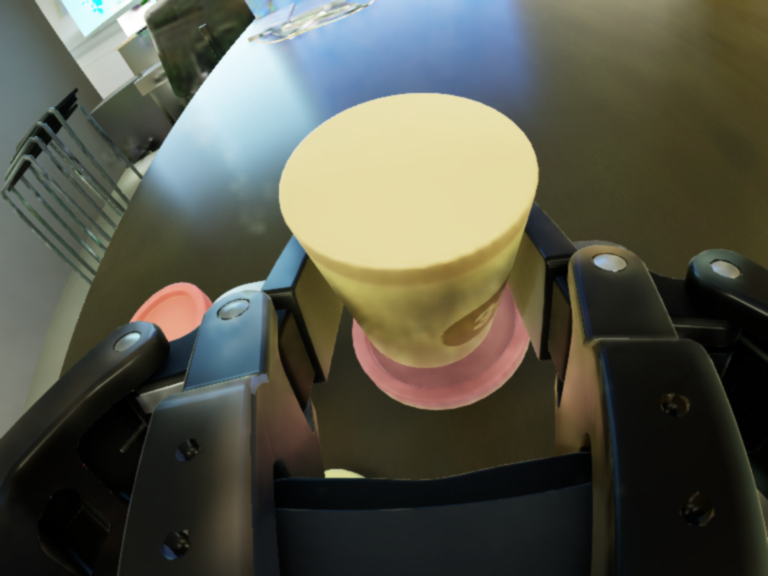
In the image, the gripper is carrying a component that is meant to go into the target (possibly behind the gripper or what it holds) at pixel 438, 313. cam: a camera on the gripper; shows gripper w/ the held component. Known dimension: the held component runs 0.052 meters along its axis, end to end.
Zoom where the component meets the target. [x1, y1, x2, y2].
[200, 20, 580, 400]
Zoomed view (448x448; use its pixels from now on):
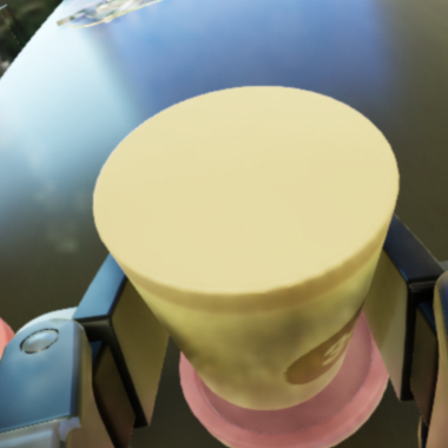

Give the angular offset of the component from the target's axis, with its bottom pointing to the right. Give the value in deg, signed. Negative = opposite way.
-7

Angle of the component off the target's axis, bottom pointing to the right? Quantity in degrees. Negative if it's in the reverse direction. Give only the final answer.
-7

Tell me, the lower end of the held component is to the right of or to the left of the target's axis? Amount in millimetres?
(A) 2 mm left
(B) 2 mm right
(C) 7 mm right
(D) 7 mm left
A

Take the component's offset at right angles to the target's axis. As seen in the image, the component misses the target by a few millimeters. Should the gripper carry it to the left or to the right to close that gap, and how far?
To the right, 2 mm

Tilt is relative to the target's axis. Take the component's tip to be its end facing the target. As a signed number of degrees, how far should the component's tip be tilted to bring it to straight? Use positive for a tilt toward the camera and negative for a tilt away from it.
+6°

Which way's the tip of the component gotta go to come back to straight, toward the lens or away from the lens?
Toward

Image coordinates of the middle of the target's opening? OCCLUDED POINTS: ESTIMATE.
(280,345)

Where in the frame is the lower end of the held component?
(268,336)

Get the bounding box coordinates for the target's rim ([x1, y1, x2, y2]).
[195, 274, 373, 433]

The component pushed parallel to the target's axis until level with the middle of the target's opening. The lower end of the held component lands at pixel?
(273,348)

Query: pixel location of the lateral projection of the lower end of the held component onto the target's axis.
(276,333)
